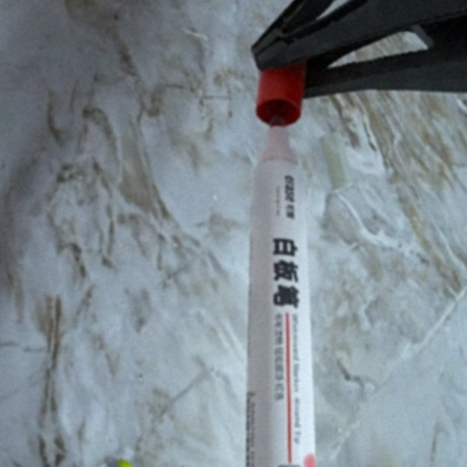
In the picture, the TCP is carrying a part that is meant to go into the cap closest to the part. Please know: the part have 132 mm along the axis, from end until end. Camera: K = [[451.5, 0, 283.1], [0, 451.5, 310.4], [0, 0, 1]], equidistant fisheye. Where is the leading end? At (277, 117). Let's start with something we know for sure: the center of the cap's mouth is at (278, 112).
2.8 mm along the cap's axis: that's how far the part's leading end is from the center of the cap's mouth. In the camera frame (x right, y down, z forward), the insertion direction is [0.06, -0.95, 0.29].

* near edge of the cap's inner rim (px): (279, 99)
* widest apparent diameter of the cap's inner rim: 39 px
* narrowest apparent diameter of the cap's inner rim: 26 px
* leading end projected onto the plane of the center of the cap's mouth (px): (277, 111)
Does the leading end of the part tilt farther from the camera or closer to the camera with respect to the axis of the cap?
farther
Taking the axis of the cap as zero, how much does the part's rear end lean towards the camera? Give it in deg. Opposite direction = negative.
7
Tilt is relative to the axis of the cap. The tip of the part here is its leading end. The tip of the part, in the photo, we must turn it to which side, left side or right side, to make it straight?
right
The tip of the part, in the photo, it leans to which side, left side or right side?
left
